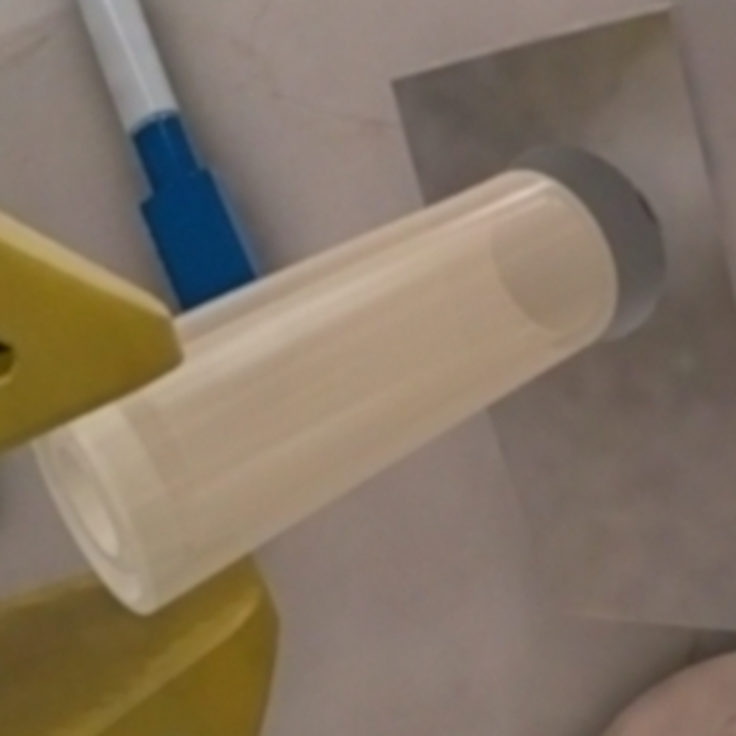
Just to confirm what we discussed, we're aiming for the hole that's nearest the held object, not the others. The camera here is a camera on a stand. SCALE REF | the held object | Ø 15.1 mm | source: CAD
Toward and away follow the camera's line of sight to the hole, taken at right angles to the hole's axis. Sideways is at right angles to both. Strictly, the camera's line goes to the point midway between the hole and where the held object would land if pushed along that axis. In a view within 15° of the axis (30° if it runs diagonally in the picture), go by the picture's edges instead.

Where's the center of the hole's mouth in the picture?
(572, 246)
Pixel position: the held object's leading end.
(544, 261)
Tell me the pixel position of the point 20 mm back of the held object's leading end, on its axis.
(347, 362)
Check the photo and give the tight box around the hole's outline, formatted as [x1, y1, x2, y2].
[490, 145, 666, 341]
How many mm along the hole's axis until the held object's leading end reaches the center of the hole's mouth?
4.0 mm
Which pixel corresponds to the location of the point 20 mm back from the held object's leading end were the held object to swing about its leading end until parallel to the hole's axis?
(377, 362)
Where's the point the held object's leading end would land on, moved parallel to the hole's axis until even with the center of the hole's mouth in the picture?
(571, 245)
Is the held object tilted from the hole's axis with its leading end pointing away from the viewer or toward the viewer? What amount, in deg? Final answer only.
9 degrees toward
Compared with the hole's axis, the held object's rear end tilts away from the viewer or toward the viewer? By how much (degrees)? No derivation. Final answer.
9 degrees away
